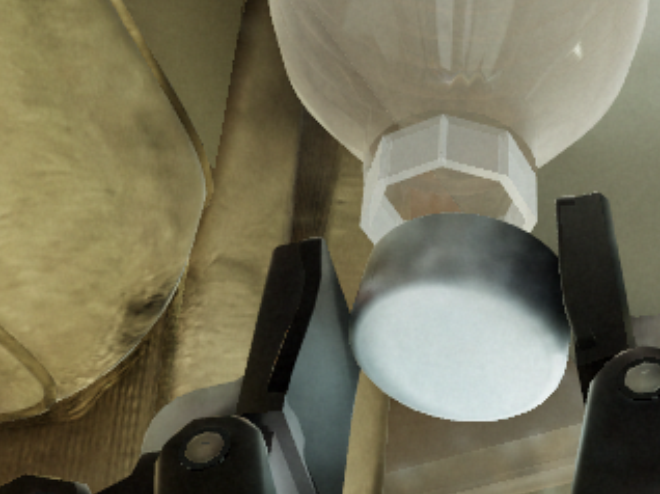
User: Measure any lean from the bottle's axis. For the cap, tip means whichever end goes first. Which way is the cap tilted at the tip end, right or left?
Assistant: Right
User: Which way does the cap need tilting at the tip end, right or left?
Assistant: Left
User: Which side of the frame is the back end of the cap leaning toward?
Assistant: Left
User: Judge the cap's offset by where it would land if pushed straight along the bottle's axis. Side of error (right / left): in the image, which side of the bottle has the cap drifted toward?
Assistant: Right
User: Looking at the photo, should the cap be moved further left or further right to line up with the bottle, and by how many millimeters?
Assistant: Further left, 3 mm
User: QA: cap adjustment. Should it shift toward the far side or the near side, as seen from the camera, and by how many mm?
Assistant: Near side, 8 mm
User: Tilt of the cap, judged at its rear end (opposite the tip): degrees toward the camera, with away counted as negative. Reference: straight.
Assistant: 1.5°
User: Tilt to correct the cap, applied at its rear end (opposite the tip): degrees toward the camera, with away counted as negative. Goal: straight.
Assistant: -1.5°
